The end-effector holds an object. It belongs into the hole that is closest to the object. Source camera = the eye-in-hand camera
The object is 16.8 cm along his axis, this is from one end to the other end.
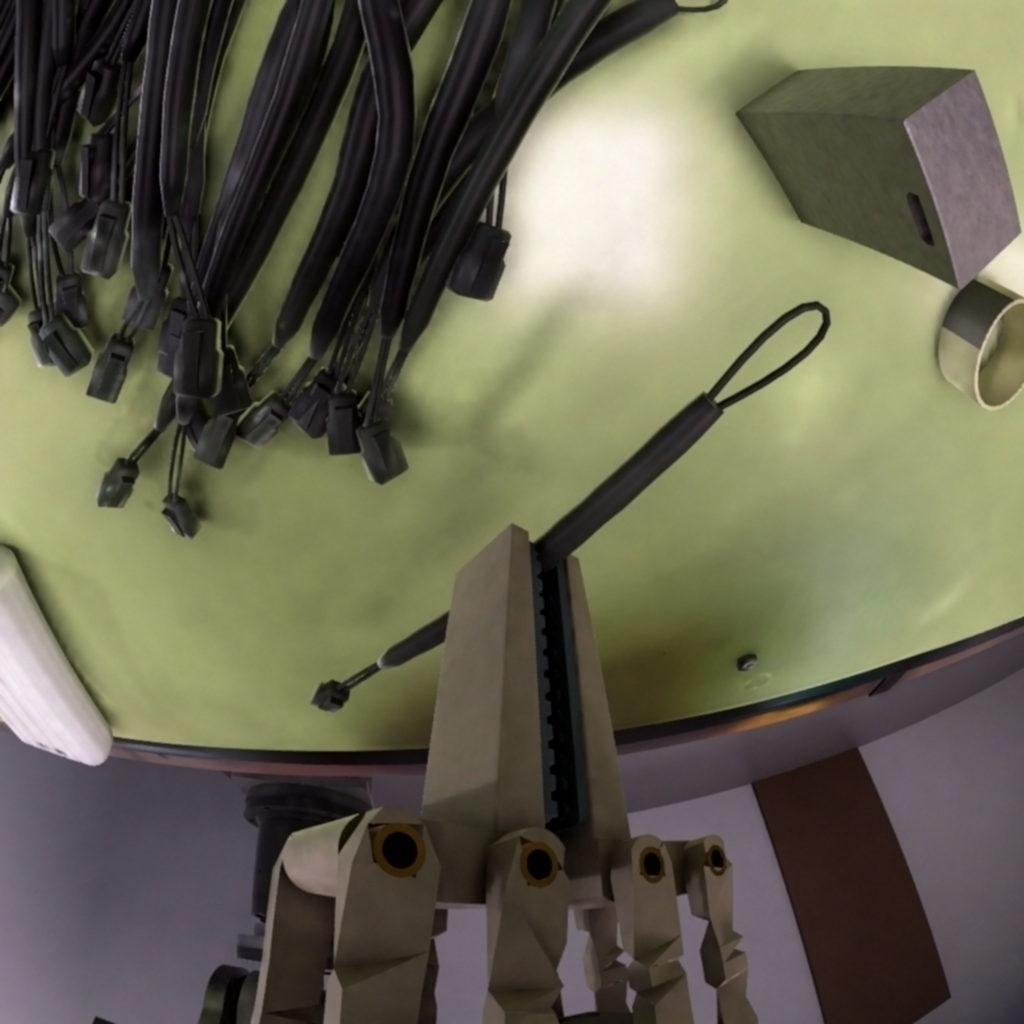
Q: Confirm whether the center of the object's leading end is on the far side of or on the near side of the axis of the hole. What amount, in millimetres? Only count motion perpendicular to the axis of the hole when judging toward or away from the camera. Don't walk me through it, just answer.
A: 3.7 mm to the near side

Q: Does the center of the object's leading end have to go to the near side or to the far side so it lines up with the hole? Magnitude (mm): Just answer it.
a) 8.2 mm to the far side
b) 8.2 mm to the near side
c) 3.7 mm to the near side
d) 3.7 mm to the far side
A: d

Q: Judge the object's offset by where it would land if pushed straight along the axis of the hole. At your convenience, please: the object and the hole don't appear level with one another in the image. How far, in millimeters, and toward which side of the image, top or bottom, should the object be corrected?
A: Toward the top, 1.6 mm

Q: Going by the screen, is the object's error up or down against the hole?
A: The error is down on the screen.

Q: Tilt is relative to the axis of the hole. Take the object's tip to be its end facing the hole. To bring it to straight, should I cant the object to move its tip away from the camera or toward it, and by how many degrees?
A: Tip away from the camera, 9.5°

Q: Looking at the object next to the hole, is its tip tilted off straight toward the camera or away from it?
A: Its tip is tilted off toward the camera.

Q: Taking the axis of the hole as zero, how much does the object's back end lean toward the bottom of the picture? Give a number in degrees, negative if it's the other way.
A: +0.7

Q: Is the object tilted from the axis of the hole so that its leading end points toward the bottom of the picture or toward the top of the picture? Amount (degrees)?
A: 0.7 deg up

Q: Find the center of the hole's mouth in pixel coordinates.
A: [919, 219]

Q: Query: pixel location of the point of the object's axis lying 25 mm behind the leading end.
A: [715, 401]

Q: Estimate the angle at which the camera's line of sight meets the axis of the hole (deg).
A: 56.4

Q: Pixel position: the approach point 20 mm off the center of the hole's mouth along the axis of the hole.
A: [850, 277]

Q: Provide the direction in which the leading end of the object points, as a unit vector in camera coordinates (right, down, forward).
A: [0.65, -0.55, -0.52]

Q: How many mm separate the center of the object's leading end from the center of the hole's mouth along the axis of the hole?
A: 28.4 mm

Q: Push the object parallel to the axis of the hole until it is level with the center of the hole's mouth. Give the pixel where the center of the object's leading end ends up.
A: [933, 219]

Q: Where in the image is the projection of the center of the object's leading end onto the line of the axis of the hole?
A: [816, 304]
